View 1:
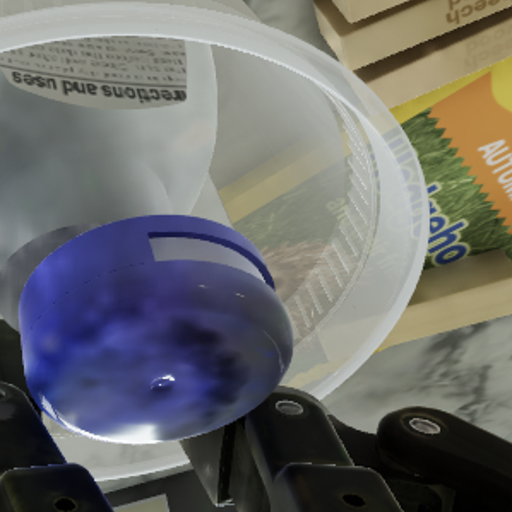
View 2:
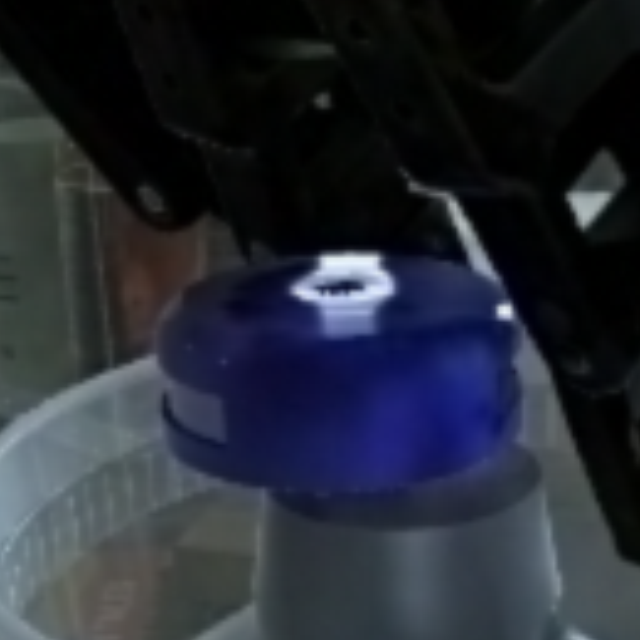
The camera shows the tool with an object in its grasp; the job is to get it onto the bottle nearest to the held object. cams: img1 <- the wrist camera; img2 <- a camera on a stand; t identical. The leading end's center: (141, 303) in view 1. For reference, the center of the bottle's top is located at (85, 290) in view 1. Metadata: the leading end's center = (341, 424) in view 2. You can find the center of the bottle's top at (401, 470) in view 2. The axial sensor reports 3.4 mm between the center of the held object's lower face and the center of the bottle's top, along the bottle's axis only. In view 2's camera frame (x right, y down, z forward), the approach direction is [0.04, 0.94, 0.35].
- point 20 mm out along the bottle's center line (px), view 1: (104, 391)
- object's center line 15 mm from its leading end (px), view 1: (161, 380)
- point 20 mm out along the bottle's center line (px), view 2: (395, 294)
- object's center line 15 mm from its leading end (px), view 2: (336, 294)
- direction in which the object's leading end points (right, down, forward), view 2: [0.04, 0.94, 0.33]
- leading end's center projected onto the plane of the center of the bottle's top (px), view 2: (343, 452)
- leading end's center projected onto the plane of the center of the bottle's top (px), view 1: (137, 288)
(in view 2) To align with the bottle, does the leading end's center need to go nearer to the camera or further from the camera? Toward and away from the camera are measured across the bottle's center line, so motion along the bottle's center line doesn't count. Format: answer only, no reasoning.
nearer
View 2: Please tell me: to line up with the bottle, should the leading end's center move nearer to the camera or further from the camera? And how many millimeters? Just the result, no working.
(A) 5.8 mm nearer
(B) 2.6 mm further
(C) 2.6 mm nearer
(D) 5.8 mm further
A
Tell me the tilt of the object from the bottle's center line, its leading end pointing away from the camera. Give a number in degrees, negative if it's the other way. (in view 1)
-1
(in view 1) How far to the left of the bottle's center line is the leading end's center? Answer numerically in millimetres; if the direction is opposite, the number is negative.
-8.3
